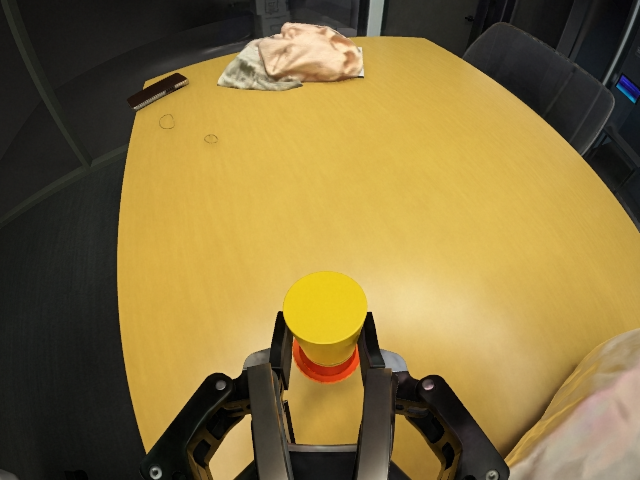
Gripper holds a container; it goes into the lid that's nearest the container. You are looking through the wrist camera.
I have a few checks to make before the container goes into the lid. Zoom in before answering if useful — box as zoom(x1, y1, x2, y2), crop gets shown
zoom(240, 290, 370, 420)
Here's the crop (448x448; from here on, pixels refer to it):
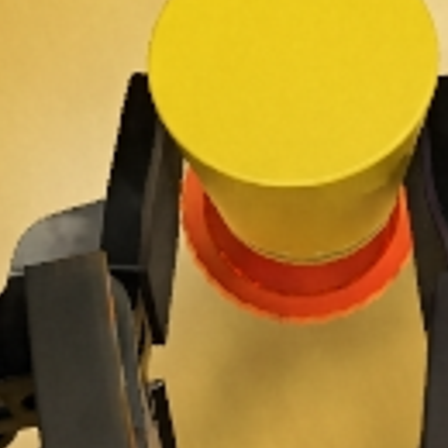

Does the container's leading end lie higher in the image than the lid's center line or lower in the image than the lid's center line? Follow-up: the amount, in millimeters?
2 mm higher

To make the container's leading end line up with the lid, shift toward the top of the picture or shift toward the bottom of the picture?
Down

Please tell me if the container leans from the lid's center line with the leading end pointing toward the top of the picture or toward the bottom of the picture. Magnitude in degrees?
11° down

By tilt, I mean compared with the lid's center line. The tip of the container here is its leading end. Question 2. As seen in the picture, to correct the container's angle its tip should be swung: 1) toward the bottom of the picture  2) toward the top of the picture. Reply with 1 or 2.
2

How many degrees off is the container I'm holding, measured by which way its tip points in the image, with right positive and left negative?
5°

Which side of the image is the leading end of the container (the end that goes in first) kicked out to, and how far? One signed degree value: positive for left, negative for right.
-5°
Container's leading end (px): (307, 178)
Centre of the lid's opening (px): (302, 200)
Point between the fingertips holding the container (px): (294, 111)
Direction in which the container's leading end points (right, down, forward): [0.07, 0.68, 0.73]
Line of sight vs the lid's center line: 10°
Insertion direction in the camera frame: [-0.01, 0.53, 0.85]

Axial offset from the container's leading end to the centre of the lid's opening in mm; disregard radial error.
Hard to tell when looking along the axis: probably 2 to 23 mm. A side view would settle it.
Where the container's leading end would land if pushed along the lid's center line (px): (303, 193)
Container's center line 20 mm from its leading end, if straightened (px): (312, 155)
